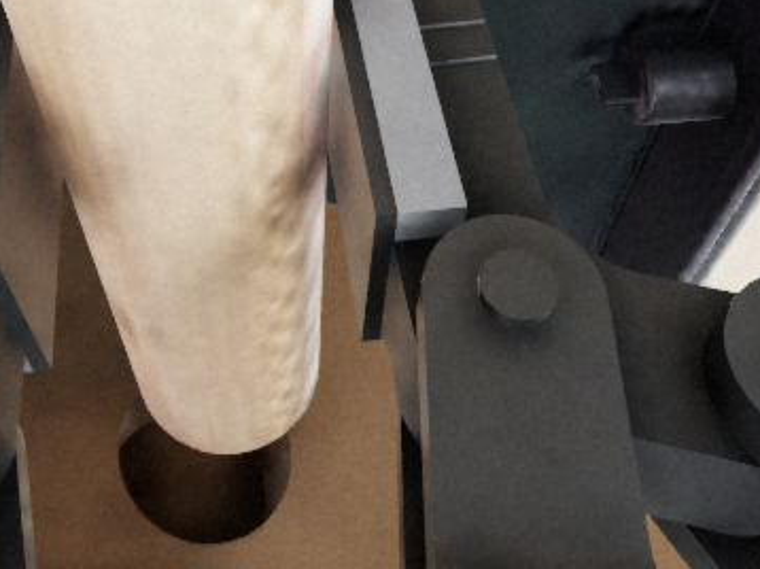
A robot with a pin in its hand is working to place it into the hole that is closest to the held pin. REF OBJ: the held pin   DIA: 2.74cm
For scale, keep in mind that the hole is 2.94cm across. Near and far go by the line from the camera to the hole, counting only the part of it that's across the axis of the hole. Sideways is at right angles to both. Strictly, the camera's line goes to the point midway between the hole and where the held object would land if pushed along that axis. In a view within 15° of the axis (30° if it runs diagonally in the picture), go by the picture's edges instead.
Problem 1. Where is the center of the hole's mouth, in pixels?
(206, 450)
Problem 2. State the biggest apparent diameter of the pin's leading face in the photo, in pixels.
180 px
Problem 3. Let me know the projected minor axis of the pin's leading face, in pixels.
174 px
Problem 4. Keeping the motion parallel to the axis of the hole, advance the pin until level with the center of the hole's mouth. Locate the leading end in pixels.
(202, 425)
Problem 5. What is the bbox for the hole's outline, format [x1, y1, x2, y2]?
[118, 366, 291, 543]
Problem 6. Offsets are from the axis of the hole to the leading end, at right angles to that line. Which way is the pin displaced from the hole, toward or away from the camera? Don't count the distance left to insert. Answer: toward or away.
away
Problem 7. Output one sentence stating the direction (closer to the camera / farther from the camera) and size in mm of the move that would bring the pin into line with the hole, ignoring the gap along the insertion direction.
Move it 4 mm closer to the camera.
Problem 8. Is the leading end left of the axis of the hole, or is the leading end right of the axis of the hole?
left
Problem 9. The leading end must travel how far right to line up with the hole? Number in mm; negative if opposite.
2
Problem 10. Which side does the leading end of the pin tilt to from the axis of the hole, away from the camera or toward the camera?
away
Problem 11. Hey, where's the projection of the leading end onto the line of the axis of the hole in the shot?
(232, 391)
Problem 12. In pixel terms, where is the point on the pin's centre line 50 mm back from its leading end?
(203, 198)
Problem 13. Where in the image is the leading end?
(228, 364)
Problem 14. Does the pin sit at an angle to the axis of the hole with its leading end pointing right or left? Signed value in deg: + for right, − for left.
11
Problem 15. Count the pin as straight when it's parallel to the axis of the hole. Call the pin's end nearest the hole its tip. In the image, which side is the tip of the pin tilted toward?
Right
